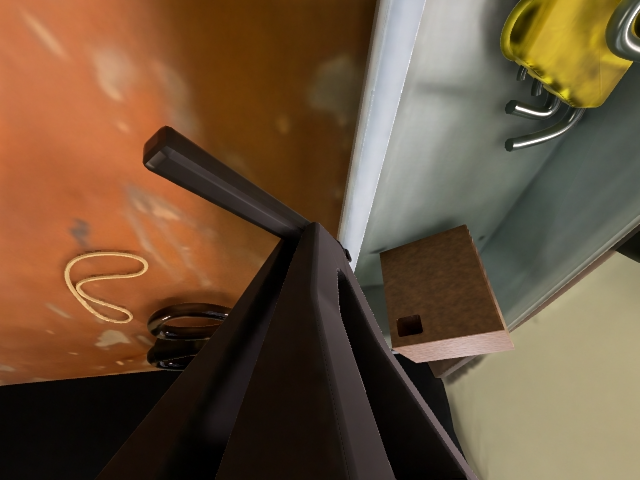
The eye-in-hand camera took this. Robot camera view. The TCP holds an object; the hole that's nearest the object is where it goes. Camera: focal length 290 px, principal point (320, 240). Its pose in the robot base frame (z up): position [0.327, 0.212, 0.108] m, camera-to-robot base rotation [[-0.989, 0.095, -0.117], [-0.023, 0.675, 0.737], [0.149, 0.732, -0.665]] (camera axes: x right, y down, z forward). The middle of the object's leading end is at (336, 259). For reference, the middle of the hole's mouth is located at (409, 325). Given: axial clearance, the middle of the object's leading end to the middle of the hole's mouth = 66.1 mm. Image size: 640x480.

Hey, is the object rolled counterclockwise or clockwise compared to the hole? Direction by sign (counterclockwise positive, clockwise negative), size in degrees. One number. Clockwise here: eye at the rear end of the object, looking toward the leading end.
12

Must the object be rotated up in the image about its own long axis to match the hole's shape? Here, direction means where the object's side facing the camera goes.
no

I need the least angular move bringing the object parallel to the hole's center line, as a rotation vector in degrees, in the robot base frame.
[10, 8, 1]

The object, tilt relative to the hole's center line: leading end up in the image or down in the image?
up

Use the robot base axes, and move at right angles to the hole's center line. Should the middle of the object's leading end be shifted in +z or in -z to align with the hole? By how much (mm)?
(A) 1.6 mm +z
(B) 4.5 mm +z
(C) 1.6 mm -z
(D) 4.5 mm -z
B

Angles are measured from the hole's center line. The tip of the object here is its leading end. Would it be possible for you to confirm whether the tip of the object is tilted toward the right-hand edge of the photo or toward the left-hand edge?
It is tilted toward the left-hand edge.

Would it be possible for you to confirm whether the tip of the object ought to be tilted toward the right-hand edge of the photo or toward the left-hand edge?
It ought to be tilted toward the right-hand edge.

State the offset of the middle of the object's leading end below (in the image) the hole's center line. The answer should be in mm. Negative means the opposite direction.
-4.5

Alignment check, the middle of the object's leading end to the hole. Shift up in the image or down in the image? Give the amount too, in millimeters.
down, 4.5 mm

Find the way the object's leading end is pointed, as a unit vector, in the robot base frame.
[-0.57, 0.79, -0.22]
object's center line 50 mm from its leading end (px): (228, 198)
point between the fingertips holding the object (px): (311, 239)
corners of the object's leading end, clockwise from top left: (320, 256), (346, 242), (353, 261), (327, 276)
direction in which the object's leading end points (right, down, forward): [0.51, 0.31, 0.80]
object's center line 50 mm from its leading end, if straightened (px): (225, 166)
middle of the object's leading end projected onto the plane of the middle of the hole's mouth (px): (406, 317)
